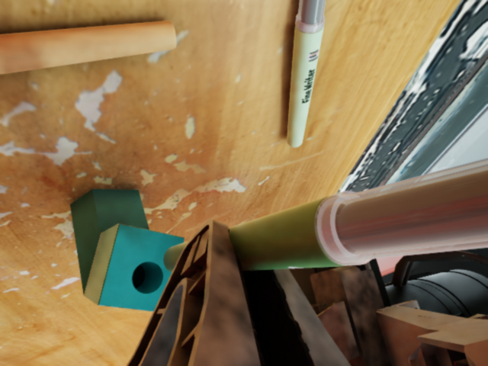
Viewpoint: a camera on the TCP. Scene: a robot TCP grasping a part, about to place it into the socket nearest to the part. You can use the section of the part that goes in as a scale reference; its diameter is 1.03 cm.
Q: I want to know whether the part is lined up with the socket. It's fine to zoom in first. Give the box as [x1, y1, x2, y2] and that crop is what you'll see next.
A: [100, 210, 220, 330]
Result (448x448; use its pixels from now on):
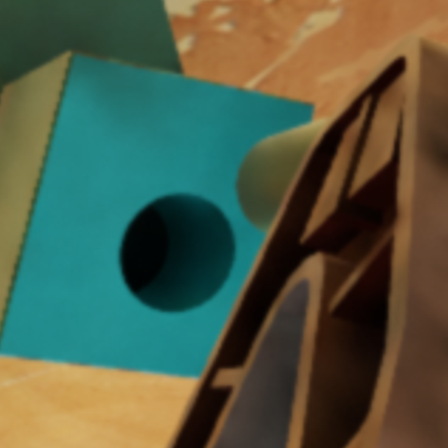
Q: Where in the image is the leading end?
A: (280, 185)
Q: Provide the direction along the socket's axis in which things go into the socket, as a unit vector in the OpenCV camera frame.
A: [-0.50, 0.20, 0.84]
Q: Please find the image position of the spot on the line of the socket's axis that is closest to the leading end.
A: (221, 256)
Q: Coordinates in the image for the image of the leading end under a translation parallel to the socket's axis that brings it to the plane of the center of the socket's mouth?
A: (233, 187)
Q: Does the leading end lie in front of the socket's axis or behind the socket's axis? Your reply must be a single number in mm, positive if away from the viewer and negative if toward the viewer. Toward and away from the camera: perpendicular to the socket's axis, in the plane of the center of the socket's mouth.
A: 5.1
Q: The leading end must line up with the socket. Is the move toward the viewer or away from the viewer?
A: Toward
